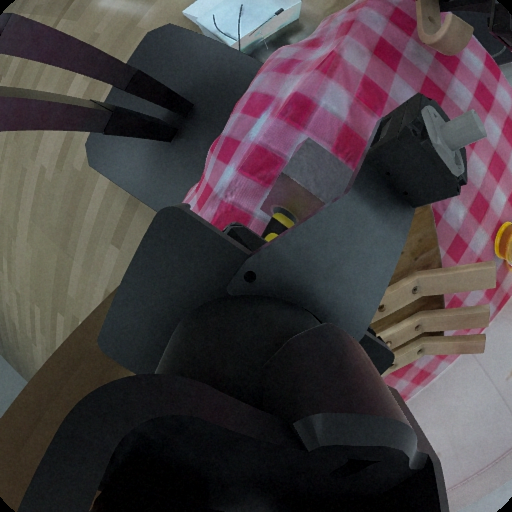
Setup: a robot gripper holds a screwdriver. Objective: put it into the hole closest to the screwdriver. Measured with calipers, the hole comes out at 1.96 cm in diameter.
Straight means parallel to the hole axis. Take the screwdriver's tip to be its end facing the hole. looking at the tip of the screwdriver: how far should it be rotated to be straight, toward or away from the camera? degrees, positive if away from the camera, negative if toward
+23°
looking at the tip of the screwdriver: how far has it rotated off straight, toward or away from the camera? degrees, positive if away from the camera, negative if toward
-23°
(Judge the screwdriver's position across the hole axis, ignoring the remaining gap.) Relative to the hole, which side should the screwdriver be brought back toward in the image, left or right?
Left
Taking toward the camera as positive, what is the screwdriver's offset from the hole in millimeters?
5.8 mm
